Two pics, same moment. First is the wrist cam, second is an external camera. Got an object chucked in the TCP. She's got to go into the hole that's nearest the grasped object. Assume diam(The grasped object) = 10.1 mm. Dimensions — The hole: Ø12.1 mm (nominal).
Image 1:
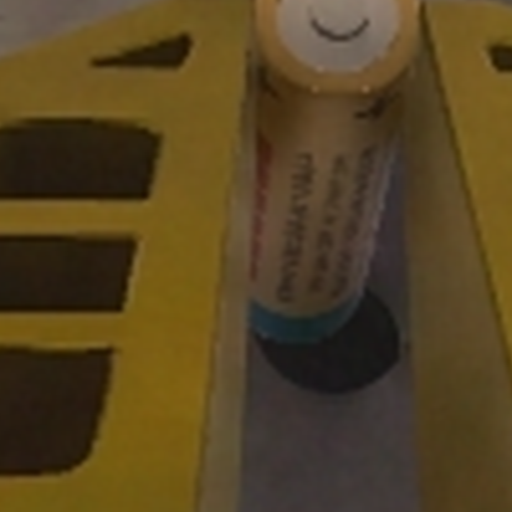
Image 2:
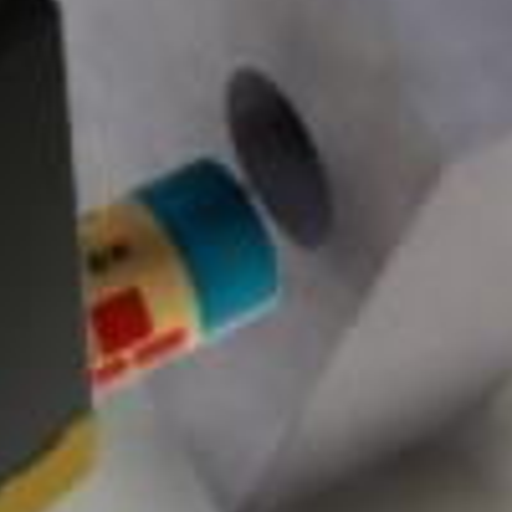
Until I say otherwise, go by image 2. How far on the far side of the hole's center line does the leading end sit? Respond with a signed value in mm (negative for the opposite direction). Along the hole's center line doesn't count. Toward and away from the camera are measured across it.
-1.1

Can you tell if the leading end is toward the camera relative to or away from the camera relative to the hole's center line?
Toward

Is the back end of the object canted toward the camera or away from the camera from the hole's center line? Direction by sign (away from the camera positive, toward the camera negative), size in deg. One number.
3

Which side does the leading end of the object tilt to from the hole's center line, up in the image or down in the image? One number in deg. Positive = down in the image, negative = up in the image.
-1
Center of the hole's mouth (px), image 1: (332, 308)
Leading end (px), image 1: (294, 278)
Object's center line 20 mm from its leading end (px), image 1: (312, 167)
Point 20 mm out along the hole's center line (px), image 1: (348, 221)
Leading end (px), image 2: (247, 227)
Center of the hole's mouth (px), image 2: (278, 159)
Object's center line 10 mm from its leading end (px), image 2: (103, 296)
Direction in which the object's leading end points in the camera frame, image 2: [0.83, -0.41, 0.38]
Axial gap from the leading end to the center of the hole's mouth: 4.2 mm
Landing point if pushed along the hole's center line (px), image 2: (304, 200)
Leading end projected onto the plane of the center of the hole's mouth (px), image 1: (291, 295)
